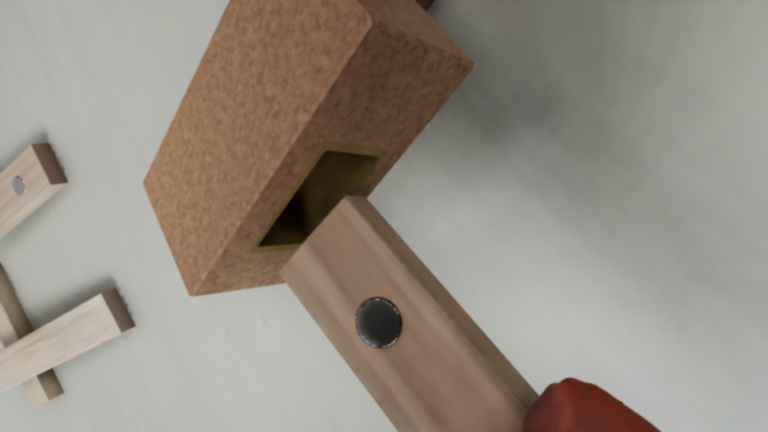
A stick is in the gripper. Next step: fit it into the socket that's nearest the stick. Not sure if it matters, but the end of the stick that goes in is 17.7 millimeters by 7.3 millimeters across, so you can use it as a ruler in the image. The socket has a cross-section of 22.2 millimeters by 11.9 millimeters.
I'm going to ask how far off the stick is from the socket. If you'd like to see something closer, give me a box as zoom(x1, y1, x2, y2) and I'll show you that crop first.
zoom(100, 12, 520, 432)
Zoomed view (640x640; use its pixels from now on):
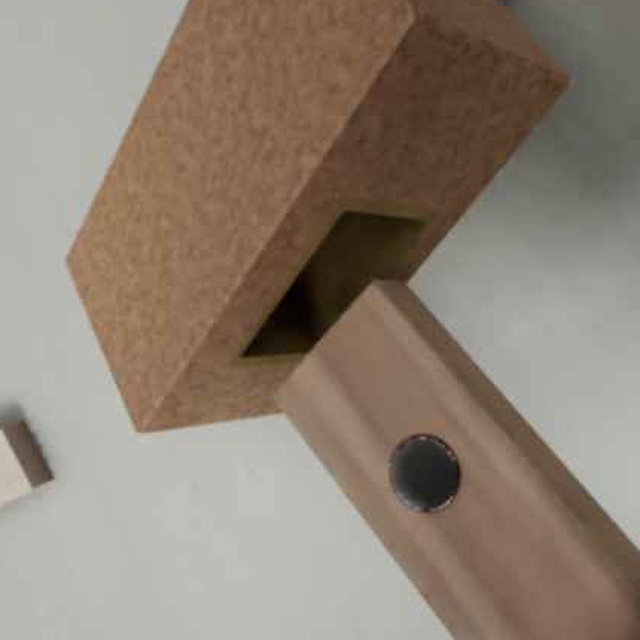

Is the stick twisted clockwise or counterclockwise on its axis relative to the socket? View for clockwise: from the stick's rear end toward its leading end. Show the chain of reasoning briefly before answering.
Across its leading end, its midline runs from (287, 391) to (389, 279)
Matched to the socket, that would run from (298, 388) to (379, 280)
So it's rolled about 13° clockwise
Final answer: clockwise

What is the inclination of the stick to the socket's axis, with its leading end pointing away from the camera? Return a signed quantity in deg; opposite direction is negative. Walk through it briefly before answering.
If it were straight, the stick would be seen about 63° from end-on
It's seen about 70° from end-on
Its rear end leans 70 - 63 = 7° away from the camera, so its leading end points toward the camera
Final answer: -7

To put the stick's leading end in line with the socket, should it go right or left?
right

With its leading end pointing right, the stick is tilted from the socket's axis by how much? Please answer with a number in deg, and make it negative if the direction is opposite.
-8

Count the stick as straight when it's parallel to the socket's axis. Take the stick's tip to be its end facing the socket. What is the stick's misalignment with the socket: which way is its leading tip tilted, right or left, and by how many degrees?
Left, 8 degrees

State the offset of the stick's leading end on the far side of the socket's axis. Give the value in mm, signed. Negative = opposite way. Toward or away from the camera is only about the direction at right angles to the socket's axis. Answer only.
2.4

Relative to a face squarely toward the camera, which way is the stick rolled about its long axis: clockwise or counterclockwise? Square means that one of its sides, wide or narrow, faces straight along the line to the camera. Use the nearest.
counterclockwise
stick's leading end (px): (337, 337)
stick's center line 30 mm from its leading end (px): (522, 564)
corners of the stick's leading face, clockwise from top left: (372, 277), (405, 280), (306, 388), (267, 394)
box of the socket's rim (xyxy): [239, 210, 426, 357]
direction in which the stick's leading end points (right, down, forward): [-0.63, -0.72, 0.29]
